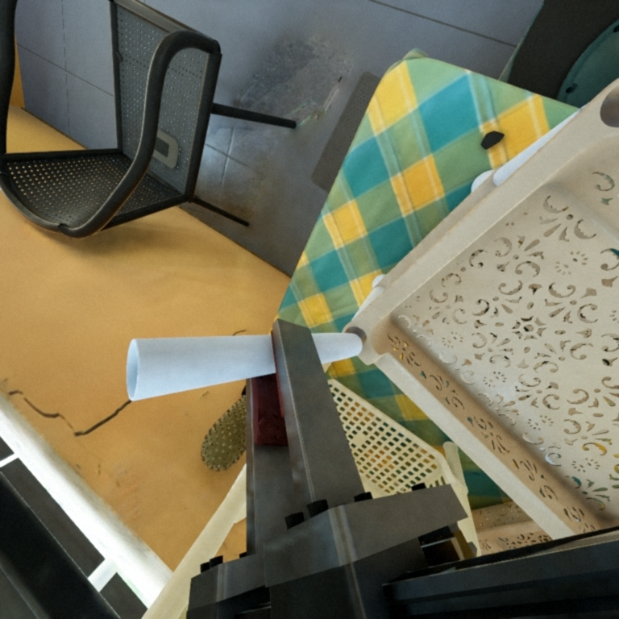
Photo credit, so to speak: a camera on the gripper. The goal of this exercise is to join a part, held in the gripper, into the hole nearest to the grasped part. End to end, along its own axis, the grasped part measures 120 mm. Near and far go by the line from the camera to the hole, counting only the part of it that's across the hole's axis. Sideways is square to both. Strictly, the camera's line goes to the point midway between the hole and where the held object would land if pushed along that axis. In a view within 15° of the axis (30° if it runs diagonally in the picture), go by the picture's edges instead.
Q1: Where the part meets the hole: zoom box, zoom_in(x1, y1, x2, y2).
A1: zoom_in(280, 300, 380, 400)
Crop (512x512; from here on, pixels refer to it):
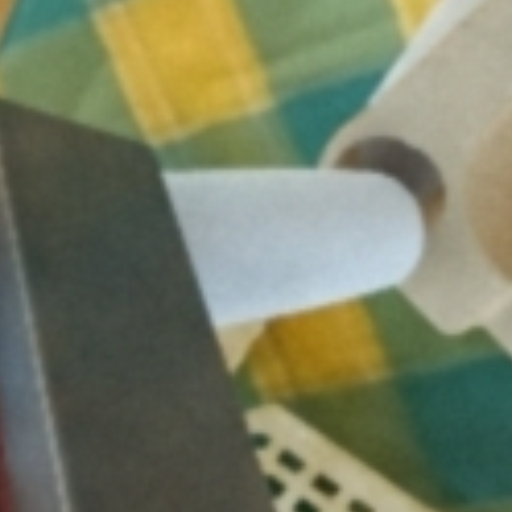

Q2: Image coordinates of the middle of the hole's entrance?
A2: (386,190)

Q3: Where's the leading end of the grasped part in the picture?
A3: (374,229)

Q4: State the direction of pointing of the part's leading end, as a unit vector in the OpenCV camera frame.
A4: [0.69, 0.05, 0.72]

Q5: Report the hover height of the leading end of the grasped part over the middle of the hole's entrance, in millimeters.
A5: 8

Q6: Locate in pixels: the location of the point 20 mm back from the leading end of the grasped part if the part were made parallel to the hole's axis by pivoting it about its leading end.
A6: (337,302)

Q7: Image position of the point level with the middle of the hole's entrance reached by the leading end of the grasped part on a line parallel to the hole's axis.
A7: (386,205)

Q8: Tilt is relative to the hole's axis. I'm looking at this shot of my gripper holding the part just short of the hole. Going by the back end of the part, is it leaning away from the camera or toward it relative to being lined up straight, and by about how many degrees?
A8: Toward the camera, 8.5°

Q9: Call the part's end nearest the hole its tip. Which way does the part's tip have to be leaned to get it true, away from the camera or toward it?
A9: Toward

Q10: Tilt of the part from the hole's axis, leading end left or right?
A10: Right

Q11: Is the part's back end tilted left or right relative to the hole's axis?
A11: Left

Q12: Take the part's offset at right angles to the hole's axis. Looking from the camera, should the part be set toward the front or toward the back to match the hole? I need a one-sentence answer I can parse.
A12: It should be set toward the front.

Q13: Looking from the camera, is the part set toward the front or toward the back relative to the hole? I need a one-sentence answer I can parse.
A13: It is set toward the back.

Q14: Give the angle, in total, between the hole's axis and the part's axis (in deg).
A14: 27.9
